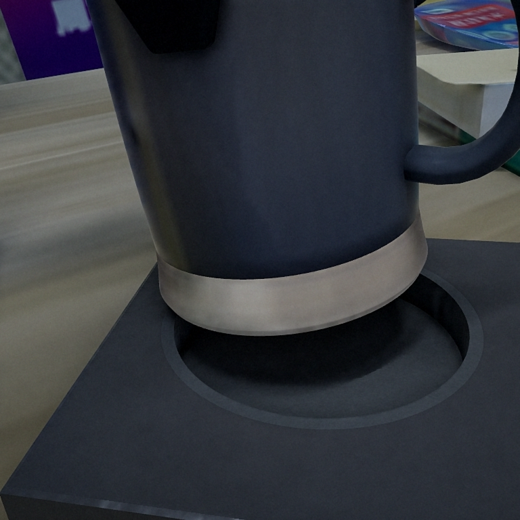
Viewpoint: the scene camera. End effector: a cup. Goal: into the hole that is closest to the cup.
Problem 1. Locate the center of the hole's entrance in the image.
(318, 317)
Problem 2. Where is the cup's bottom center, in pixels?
(291, 266)
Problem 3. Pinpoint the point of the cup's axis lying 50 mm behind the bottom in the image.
(265, 109)
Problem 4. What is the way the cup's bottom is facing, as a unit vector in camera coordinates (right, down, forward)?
[0.17, 0.88, 0.44]
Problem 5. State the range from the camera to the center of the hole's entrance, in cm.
18.2 cm
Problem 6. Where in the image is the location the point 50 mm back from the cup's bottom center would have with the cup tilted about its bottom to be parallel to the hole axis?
(288, 108)
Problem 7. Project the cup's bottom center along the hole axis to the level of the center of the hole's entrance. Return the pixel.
(291, 284)
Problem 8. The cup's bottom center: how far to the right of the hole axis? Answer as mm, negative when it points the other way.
-8.0
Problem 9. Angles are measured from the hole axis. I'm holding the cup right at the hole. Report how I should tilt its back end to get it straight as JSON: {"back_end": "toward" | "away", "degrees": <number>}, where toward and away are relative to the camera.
{"back_end": "toward", "degrees": 2}
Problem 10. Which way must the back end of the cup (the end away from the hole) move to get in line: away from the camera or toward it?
Toward it
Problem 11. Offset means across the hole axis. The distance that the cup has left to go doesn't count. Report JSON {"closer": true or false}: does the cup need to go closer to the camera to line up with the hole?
{"closer": true}
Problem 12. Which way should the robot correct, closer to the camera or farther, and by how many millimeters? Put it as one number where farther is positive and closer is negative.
-18.7 mm
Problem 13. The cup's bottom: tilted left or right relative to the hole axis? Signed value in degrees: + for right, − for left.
+7
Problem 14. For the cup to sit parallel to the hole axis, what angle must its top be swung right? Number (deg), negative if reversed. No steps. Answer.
+7
